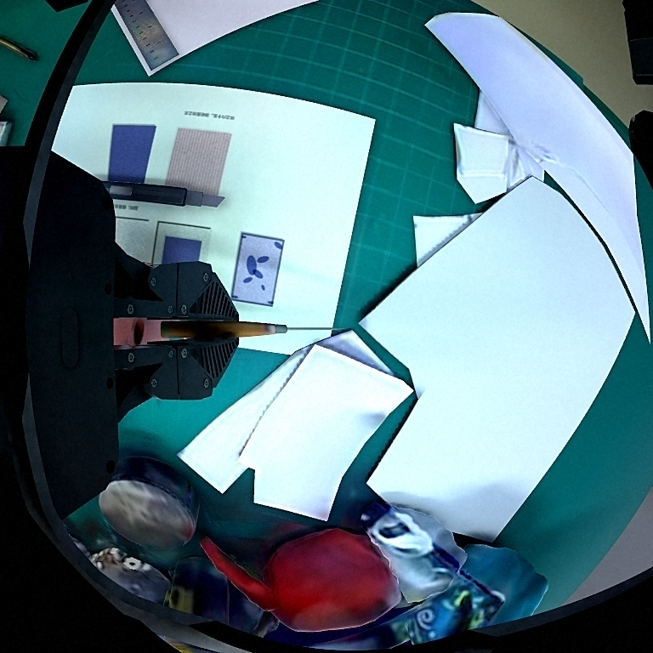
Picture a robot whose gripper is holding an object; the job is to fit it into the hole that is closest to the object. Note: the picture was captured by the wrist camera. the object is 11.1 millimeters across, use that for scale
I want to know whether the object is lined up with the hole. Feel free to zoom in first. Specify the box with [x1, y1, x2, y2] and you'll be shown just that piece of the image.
[100, 280, 210, 390]
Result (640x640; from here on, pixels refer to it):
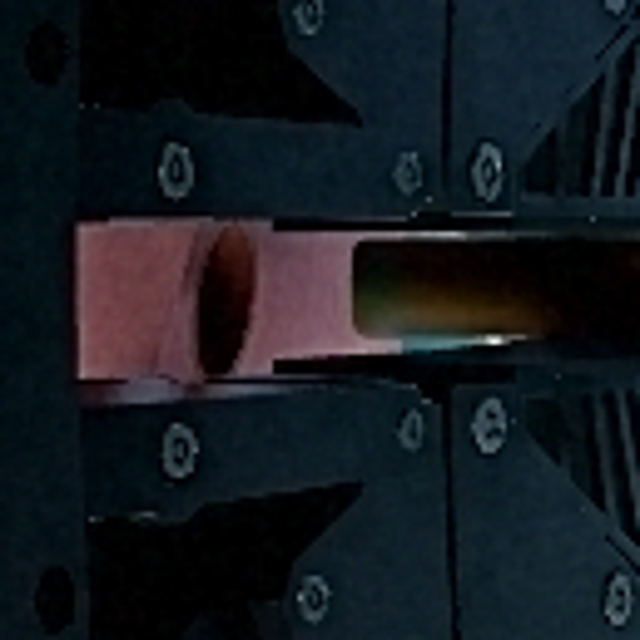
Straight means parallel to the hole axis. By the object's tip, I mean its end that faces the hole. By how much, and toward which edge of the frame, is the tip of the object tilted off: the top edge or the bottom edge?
8° toward the bottom edge
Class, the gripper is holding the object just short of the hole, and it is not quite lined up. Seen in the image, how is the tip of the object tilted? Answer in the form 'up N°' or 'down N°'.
down 8°
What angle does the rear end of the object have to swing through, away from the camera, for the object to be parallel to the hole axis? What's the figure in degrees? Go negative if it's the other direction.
-13
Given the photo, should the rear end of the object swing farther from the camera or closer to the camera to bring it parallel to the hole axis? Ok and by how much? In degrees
Closer, 13°
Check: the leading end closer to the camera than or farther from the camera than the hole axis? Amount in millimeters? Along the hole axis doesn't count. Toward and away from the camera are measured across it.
Farther, 15.0 mm
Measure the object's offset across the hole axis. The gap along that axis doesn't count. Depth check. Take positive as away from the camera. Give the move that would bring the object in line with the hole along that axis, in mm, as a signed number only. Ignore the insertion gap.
-15.0
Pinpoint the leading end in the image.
(351, 289)
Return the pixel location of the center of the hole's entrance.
(225, 301)
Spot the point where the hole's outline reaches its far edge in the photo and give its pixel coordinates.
(250, 305)
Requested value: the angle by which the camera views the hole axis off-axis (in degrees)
70°
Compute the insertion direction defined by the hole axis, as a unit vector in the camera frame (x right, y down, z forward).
[-0.97, -0.13, -0.21]
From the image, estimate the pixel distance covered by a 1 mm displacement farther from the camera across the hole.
3.1
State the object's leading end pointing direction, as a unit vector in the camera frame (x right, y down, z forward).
[-0.90, 0.00, -0.43]
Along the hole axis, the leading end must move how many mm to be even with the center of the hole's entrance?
9.4 mm
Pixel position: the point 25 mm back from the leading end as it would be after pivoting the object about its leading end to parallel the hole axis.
(568, 320)
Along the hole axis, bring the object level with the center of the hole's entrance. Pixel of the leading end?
(273, 277)
